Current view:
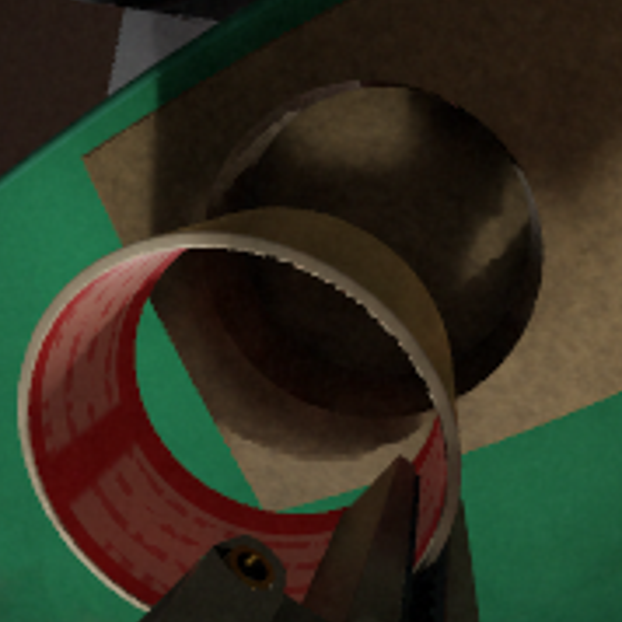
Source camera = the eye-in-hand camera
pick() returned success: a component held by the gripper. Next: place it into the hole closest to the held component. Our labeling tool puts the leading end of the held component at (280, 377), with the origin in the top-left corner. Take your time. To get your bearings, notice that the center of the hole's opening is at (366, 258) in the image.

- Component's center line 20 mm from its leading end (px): (259, 408)
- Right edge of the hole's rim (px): (543, 268)
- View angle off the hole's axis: 15°
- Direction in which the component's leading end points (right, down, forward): [0.20, -0.12, 0.97]
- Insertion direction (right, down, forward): [0.26, -0.18, 0.95]

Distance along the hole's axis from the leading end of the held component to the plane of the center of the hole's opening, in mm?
Unclear from this far: roughly 1 to 17 mm. A closer look would help.
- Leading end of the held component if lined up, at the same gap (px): (358, 269)
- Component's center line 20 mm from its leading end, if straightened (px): (254, 412)
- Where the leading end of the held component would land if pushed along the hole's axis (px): (293, 360)

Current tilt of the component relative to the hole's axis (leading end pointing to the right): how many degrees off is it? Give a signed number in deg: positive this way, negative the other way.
-3

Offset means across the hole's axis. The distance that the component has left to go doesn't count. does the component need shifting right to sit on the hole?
yes

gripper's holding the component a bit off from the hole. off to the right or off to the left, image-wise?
to the left

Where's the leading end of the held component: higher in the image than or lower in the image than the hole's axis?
Lower

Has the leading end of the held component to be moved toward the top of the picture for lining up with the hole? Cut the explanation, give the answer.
Yes

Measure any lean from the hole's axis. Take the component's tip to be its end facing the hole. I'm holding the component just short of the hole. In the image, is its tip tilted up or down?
Down

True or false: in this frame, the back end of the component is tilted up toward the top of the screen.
True
